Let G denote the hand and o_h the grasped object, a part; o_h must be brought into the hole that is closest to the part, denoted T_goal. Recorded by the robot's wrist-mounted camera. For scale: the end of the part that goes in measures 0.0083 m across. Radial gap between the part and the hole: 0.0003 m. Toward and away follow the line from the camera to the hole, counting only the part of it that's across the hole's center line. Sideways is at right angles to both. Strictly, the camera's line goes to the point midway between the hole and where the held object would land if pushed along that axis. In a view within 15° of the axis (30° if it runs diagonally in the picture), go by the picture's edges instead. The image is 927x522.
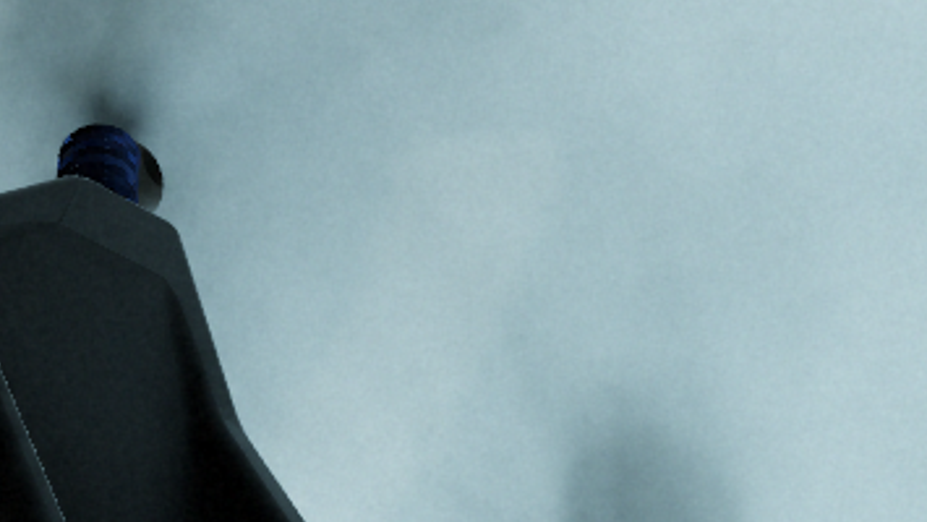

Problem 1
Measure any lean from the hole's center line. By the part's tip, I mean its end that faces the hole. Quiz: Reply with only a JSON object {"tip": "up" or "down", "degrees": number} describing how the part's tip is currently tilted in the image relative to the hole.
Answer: {"tip": "up", "degrees": 31.8}

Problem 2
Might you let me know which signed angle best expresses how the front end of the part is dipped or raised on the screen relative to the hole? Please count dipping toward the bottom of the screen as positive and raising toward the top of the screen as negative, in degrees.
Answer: -31.8°

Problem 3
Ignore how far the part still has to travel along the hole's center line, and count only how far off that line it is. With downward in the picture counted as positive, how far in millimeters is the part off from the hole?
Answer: -3.4 mm

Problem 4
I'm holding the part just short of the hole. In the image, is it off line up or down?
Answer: up

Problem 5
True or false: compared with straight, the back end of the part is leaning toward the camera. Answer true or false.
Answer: true

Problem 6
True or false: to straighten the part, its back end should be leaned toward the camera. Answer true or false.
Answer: false

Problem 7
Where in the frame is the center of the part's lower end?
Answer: (99, 155)

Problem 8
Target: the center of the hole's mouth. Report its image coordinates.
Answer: (122, 181)

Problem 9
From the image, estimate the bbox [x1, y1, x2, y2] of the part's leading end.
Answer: [58, 122, 139, 188]

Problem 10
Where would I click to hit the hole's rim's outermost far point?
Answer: (88, 196)

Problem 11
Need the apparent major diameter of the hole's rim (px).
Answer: 87 px

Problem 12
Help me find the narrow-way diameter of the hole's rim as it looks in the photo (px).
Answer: 75 px

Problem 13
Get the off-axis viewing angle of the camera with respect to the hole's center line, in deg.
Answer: 29.3 deg

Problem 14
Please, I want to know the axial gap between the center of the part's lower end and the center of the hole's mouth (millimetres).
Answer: 4.2 mm

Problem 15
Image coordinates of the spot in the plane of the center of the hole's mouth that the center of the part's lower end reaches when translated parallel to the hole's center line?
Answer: (117, 147)

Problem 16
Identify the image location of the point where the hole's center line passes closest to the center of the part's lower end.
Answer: (104, 189)
